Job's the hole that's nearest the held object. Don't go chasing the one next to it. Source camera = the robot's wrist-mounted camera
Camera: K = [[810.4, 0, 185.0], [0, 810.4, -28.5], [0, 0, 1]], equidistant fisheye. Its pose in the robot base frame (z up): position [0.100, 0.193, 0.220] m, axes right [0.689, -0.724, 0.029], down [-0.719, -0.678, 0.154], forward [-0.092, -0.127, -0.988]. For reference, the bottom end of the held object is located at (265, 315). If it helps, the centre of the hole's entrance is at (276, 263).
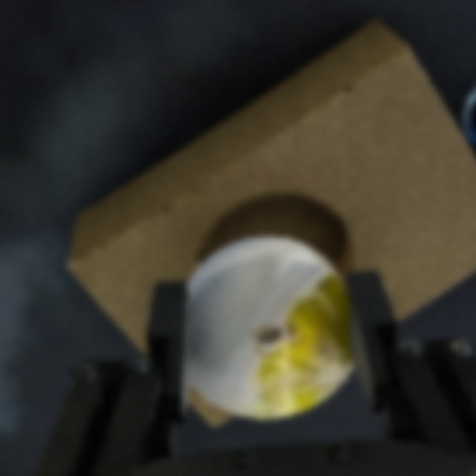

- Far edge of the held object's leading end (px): (283, 388)
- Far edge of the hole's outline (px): (291, 326)
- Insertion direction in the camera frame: [-0.03, -0.15, 0.99]
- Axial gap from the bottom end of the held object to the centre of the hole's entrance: 20 mm
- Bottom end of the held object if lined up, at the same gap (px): (287, 302)
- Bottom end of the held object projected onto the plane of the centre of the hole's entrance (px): (256, 276)
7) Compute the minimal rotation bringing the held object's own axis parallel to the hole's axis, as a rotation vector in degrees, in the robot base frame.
[13, -8, 0]
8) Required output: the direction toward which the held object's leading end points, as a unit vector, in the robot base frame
[-0.14, -0.22, -0.97]
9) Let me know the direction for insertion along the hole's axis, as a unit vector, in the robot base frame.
[0.00, 0.00, -1.00]
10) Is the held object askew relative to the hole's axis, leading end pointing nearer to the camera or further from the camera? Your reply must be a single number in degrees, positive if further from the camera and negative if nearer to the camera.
15
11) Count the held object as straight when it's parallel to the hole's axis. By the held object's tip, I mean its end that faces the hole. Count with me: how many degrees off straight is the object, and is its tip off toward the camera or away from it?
15 degrees, away from the camera.
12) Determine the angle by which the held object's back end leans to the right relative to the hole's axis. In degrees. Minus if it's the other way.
0
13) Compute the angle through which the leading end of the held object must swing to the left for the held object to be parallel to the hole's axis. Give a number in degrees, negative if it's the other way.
0
